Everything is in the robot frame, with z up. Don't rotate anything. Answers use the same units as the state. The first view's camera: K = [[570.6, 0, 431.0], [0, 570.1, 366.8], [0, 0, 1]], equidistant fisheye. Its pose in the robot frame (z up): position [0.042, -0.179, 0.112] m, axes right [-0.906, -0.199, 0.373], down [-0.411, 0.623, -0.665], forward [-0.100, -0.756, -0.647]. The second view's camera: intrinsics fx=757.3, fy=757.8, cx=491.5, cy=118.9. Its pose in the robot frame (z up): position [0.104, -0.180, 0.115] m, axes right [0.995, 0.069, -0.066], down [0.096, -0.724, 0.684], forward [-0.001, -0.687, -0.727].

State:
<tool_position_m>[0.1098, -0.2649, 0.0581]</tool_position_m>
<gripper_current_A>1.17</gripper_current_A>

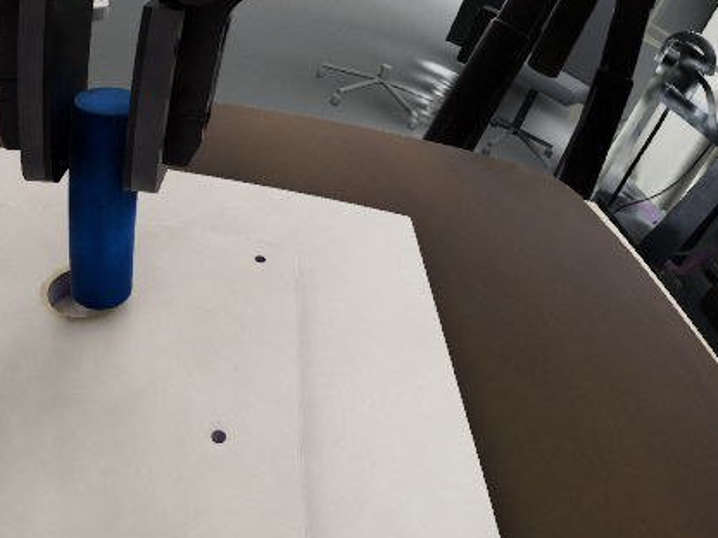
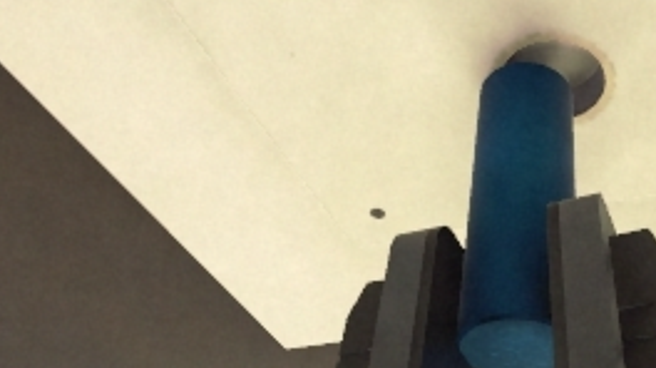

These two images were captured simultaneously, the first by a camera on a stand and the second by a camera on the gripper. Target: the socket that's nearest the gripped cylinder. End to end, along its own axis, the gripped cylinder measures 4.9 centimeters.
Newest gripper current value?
1.17 A
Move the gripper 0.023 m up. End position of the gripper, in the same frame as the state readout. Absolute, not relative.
[0.1098, -0.2649, 0.0811]
